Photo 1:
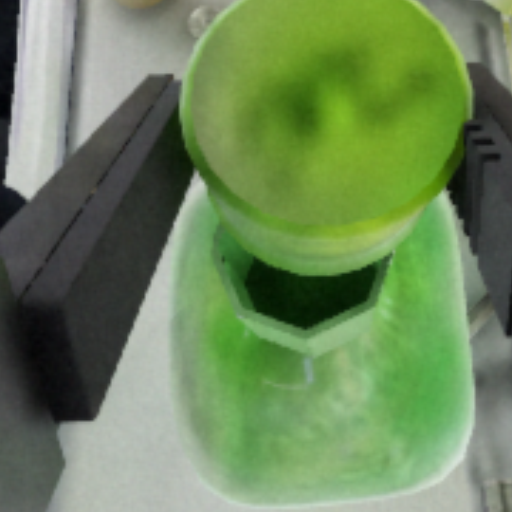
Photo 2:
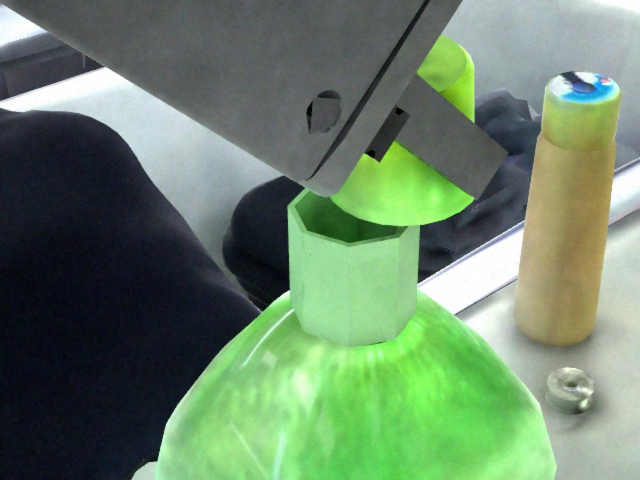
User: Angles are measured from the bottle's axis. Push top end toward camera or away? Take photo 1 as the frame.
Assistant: away
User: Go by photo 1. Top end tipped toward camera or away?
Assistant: toward
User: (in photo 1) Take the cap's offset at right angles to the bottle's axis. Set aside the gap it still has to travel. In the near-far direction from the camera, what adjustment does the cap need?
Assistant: Move it nearer the camera.
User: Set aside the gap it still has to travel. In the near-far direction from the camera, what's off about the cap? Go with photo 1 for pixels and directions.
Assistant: It's too far from the camera.
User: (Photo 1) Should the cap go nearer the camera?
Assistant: Yes
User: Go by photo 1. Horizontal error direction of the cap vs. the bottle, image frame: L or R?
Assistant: R
